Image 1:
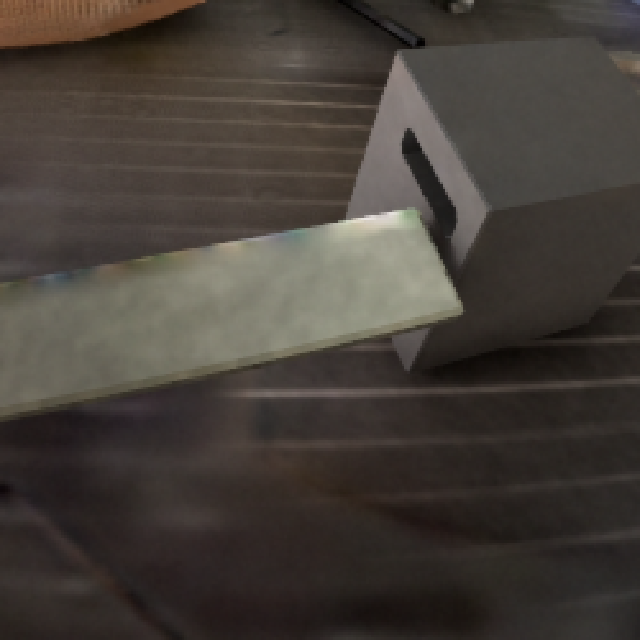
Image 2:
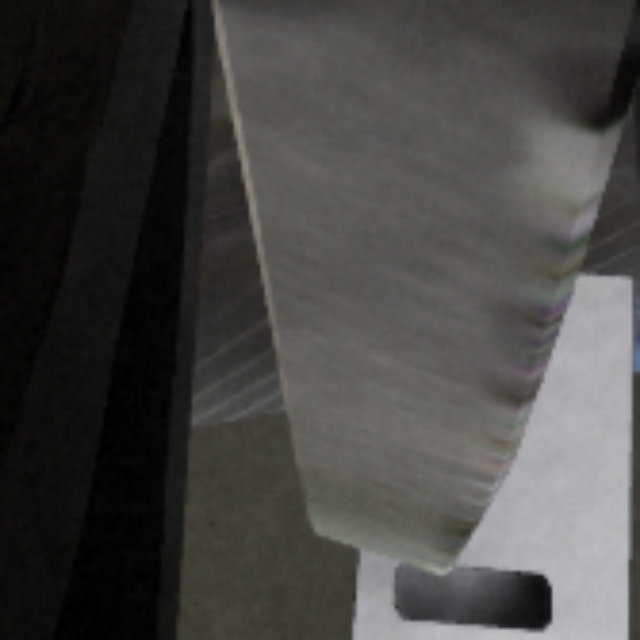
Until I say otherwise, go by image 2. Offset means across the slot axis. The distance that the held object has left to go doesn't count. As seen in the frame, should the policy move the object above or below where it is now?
Below

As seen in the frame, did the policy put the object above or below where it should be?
Above

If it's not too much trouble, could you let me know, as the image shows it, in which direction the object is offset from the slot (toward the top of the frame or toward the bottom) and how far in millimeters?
Toward the top of the frame, 7.0 mm

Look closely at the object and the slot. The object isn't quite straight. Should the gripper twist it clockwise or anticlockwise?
anticlockwise

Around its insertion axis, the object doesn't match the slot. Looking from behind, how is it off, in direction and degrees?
Clockwise by 11°

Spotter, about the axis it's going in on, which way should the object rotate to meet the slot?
Counterclockwise

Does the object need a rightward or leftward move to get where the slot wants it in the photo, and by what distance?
Rightward, 12.6 mm

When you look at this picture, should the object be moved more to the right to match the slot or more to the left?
right

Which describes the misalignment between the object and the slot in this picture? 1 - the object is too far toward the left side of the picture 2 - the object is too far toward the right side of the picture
1

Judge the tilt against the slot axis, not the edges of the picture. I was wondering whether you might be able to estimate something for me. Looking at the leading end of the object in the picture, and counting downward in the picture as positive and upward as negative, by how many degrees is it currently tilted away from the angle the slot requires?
+4°

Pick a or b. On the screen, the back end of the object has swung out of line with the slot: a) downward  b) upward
b

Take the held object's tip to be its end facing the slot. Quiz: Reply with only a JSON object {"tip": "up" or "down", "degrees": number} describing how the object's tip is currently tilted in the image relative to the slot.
{"tip": "down", "degrees": 4}
